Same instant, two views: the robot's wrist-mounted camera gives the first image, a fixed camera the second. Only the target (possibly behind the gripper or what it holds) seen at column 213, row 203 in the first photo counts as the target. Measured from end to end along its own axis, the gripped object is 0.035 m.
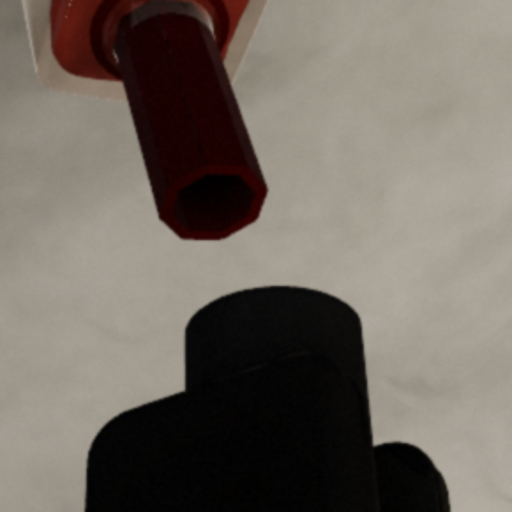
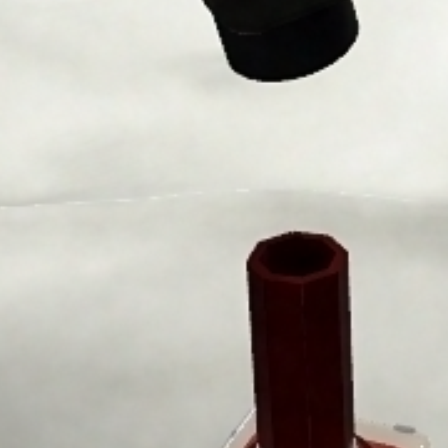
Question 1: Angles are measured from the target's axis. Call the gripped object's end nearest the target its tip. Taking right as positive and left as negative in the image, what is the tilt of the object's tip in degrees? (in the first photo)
13°
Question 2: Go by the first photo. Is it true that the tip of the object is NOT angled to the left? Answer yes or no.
yes
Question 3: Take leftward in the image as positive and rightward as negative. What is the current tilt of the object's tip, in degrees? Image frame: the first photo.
-13°
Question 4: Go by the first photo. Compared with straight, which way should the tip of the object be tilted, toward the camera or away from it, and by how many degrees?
Away from the camera, 6°
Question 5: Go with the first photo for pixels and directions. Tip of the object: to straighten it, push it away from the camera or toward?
Away
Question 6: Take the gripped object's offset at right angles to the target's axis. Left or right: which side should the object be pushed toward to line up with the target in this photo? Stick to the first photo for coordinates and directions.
left
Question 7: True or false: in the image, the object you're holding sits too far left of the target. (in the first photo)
False
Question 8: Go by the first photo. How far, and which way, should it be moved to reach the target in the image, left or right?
1.9 mm left
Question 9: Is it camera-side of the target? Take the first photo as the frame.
Yes.
